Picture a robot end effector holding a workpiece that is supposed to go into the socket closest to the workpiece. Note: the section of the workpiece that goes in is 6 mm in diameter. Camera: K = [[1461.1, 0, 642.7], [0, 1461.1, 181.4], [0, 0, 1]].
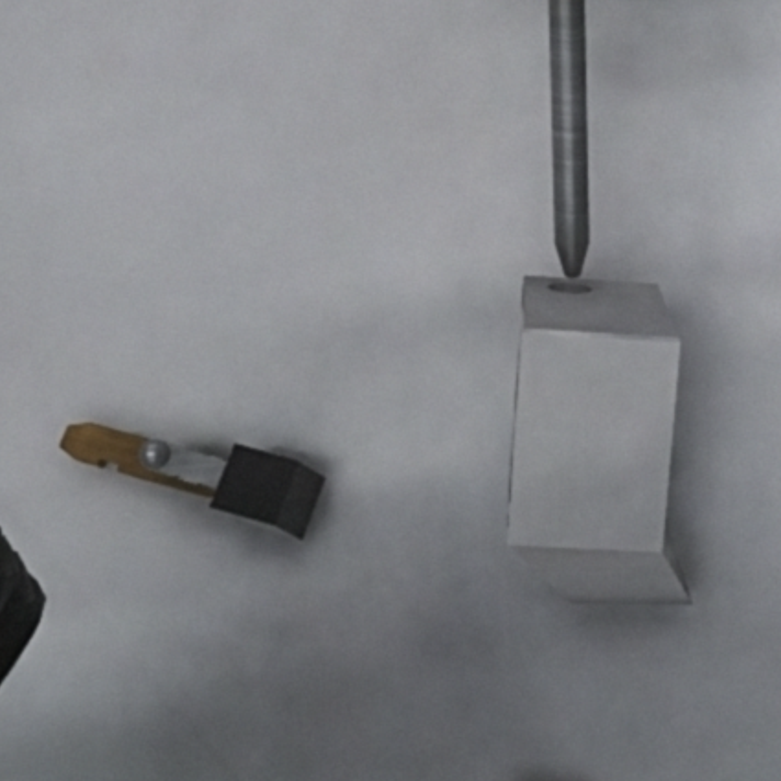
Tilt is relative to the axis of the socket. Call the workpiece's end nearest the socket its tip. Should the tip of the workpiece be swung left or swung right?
It should be swung left.
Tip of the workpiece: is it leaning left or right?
Right.
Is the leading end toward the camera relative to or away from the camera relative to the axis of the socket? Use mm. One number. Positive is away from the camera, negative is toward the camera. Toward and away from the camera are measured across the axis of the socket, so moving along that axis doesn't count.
+2
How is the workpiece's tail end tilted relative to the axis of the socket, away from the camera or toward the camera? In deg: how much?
Toward, 2 degrees
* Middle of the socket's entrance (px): [570, 288]
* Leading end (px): [572, 276]
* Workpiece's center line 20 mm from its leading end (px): [570, 161]
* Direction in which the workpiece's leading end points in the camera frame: [0.01, 0.98, 0.18]
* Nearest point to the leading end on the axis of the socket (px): [571, 278]
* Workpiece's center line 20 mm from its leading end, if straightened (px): [581, 160]
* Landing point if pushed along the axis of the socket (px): [571, 286]
